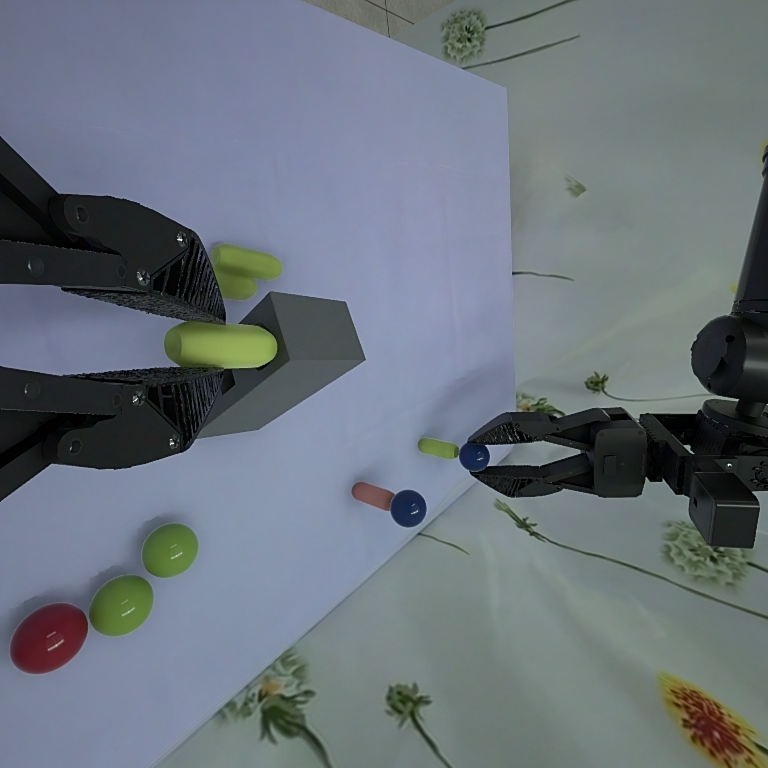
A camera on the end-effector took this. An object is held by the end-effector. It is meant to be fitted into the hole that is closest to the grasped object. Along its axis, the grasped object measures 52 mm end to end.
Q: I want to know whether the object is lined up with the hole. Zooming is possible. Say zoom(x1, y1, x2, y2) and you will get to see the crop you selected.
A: zoom(100, 220, 320, 440)
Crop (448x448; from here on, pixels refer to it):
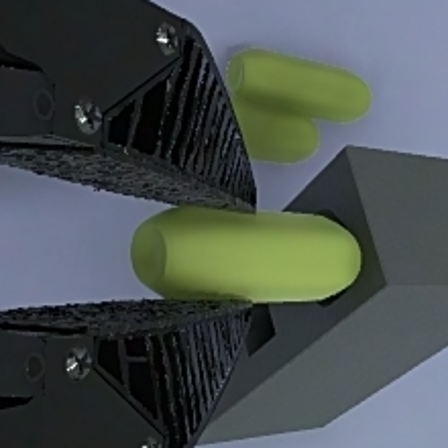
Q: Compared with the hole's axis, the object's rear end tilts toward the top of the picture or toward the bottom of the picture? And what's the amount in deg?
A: 0°
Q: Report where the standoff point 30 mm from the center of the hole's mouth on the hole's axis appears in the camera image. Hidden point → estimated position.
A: (213, 255)
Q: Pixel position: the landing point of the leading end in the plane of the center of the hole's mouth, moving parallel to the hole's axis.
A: (346, 258)
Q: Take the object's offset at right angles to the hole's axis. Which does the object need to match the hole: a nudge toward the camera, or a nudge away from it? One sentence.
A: It needs a nudge away from the camera.
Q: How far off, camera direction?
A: 9.9 mm too close to the camera.
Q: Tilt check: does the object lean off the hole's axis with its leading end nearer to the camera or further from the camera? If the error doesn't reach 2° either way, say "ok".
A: further
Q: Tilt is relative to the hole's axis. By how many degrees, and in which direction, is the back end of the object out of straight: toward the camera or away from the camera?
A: 9°, toward the camera
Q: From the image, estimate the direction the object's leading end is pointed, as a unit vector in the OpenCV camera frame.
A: [0.52, -0.05, 0.85]
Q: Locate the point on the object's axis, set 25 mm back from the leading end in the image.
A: (260, 256)
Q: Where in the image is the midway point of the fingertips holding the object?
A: (234, 256)
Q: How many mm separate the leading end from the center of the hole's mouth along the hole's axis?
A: 1.0 mm
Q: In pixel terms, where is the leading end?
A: (343, 258)
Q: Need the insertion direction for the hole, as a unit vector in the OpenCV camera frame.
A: [0.65, -0.05, 0.76]
